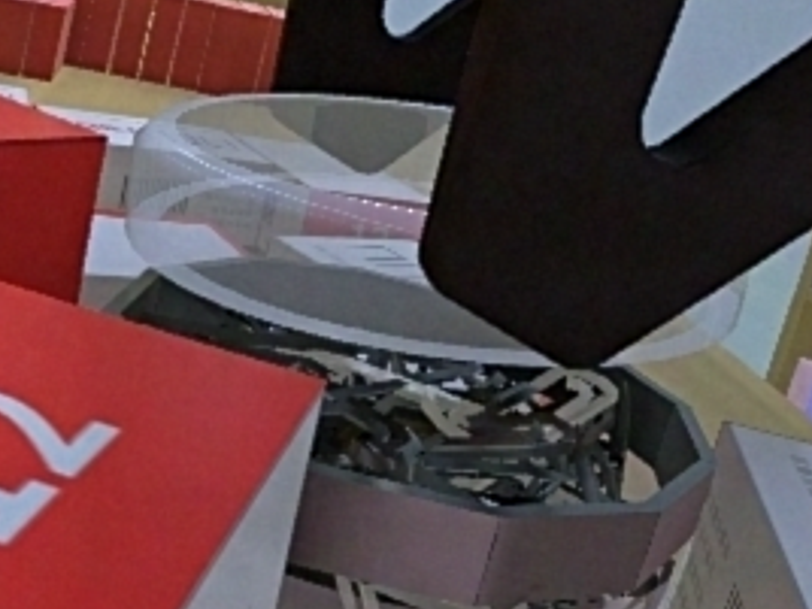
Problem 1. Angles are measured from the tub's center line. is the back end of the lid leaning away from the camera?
no
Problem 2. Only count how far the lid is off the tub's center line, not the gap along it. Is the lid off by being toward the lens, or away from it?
Away from the lens, 15.3 mm.
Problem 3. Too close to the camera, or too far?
Too far.
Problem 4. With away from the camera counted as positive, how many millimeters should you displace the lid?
-15.3 mm
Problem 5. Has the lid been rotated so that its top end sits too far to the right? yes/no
no
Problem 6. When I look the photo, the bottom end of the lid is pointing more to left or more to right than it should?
right
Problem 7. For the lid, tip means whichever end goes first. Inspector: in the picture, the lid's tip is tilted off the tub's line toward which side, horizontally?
Right
